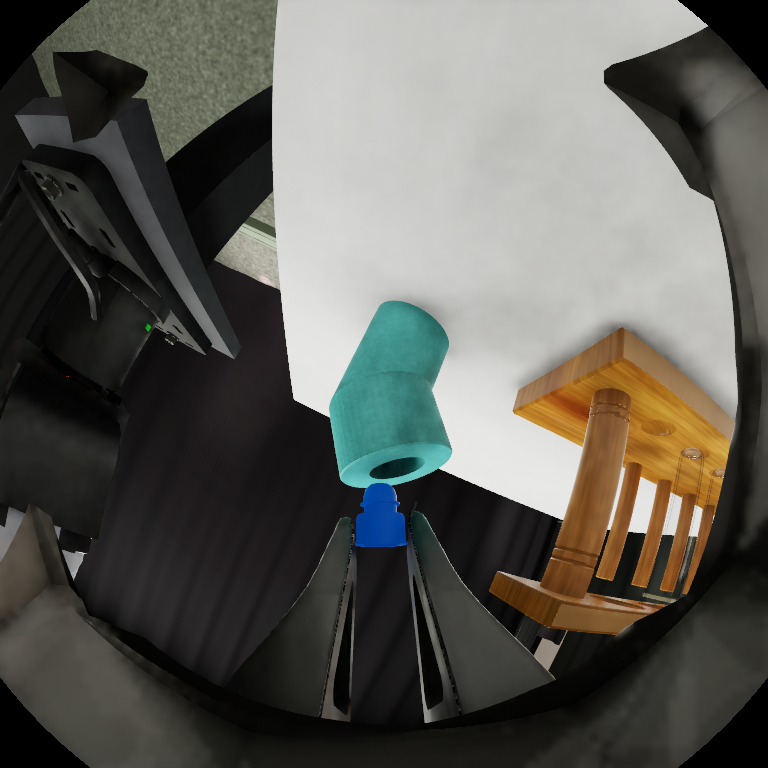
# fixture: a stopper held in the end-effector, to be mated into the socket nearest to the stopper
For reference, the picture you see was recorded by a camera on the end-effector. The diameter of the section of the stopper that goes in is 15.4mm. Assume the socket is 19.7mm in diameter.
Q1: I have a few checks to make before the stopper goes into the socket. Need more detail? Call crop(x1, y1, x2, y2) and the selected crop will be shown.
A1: crop(310, 380, 500, 570)
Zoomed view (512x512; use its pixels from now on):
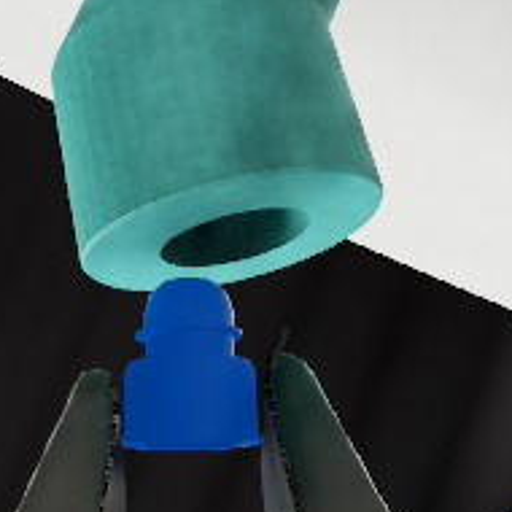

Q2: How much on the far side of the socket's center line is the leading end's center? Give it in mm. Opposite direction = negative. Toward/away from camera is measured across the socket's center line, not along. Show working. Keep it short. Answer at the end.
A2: Leading end at (188, 284), socket at (235, 239)
Gap along the axis ≈ 5.2 mm
Pushed straight in, it lands at (179, 244)
Its miss has a component of 7.6 px towards the camera
Scale that way ≈ 2.45 px/mm
Offset = 7.6 / 2.45 = 3.1 mm
Final answer: -3.1

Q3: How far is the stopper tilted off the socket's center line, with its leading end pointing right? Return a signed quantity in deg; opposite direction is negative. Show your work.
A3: Leading end at (188, 284)
20 mm back along its center line: (191, 445)
If it were straight, that would be at (224, 441)
The difference has a component of 33.2 px left
At about 8.62 px/mm, that's 33.2 / 8.62 = 3.9 mm
Its back end leans asin(3.9 / 20) = 11° that way, so its leading end points right
Final answer: 11
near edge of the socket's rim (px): (232, 214)
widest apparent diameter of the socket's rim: 154 px
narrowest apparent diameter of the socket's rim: 47 px
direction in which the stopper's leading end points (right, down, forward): [-0.02, -0.85, 0.53]
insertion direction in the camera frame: [-0.21, -0.81, 0.54]
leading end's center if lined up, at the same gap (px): (245, 277)
